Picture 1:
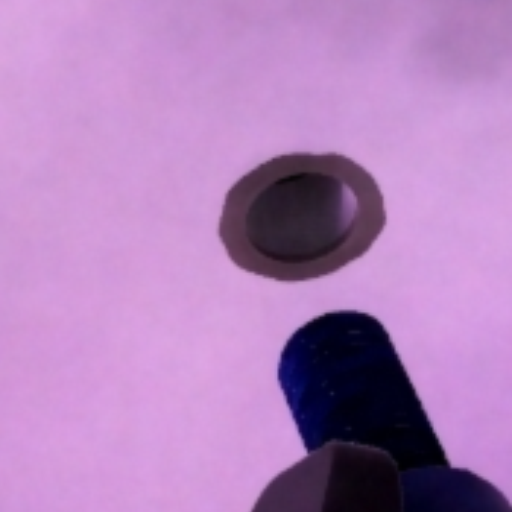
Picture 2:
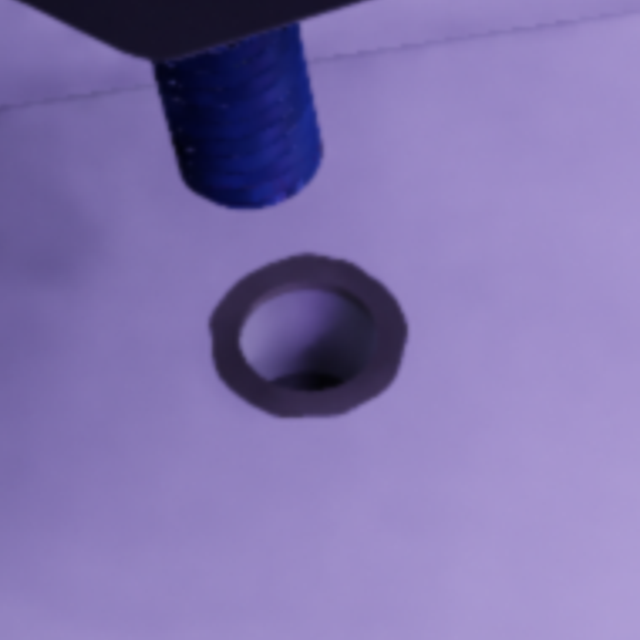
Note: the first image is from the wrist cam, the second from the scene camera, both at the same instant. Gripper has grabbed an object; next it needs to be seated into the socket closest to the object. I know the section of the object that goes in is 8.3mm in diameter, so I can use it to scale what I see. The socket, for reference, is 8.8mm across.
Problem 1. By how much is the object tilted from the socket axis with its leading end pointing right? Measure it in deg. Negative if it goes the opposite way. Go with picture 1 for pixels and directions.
-4
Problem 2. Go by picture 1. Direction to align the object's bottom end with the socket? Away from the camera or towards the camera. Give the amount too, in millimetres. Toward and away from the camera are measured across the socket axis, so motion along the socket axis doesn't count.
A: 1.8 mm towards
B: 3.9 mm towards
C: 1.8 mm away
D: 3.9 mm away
D
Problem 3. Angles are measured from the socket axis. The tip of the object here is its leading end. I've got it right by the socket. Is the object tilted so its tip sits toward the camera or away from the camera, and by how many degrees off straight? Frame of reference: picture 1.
Tip away from the camera, 7°
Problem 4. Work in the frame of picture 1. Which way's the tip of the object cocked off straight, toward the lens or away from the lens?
Away
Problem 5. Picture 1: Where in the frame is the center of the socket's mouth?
x=302, y=218
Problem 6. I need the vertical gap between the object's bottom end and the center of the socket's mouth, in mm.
19.2 mm
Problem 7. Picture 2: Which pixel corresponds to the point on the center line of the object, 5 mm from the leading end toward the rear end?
x=237, y=100
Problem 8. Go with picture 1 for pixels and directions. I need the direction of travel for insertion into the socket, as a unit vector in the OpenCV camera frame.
[-0.20, -0.56, 0.81]
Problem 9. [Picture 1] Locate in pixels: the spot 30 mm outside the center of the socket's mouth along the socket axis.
x=383, y=506
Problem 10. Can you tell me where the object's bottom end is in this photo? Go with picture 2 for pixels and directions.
x=251, y=161
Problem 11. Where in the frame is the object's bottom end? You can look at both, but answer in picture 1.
x=332, y=355
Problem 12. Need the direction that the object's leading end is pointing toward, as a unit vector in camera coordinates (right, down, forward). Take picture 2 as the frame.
[0.19, 0.56, 0.81]
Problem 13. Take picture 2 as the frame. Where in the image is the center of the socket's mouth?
x=308, y=335
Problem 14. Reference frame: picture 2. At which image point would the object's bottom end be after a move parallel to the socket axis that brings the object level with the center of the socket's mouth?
x=256, y=363
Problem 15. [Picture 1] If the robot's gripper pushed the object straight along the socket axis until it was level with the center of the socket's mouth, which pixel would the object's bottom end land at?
x=284, y=182
